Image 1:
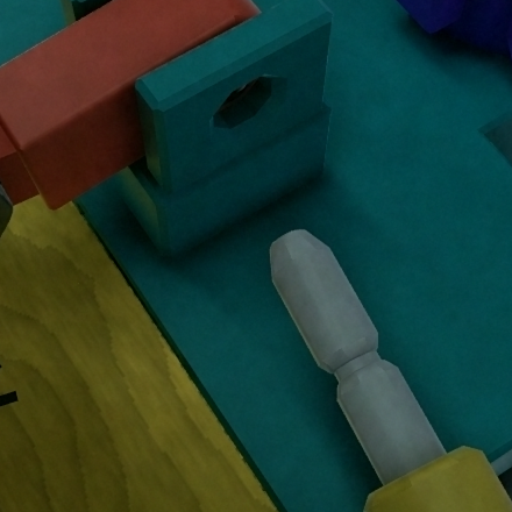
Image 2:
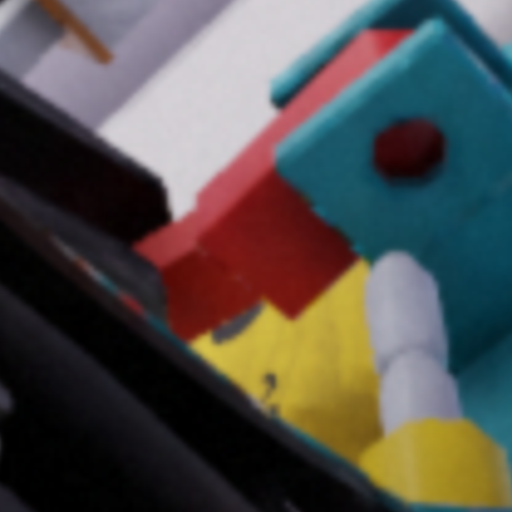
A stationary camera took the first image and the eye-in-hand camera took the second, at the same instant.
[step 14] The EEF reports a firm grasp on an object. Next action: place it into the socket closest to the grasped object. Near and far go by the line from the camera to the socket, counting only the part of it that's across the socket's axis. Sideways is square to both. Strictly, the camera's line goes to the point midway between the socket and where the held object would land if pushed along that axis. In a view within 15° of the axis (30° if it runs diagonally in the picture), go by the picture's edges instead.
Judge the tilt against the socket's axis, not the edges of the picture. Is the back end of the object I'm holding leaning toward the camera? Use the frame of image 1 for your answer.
No.
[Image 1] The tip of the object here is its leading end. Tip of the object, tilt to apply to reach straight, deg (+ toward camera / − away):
-6°
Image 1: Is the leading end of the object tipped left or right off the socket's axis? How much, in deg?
7 degrees right
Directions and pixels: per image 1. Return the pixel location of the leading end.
x=286, y=238
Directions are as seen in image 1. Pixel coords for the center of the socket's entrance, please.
x=248, y=109
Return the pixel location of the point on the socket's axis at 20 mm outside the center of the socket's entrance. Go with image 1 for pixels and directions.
x=331, y=216
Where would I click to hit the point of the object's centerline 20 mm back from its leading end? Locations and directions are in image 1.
x=361, y=373
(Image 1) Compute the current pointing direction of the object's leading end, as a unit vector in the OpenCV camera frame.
[-0.43, -0.85, 0.31]
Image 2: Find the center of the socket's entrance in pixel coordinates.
x=411, y=158
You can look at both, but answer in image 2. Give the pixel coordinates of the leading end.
x=395, y=268
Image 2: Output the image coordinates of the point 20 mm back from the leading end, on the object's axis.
x=415, y=380
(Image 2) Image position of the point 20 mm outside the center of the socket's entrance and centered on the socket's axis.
x=426, y=232
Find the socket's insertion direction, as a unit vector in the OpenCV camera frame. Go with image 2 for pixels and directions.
[-0.08, -0.41, 0.91]
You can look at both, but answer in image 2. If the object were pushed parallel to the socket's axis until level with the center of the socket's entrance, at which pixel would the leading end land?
x=383, y=197
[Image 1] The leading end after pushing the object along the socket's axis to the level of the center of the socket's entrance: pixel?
x=210, y=136
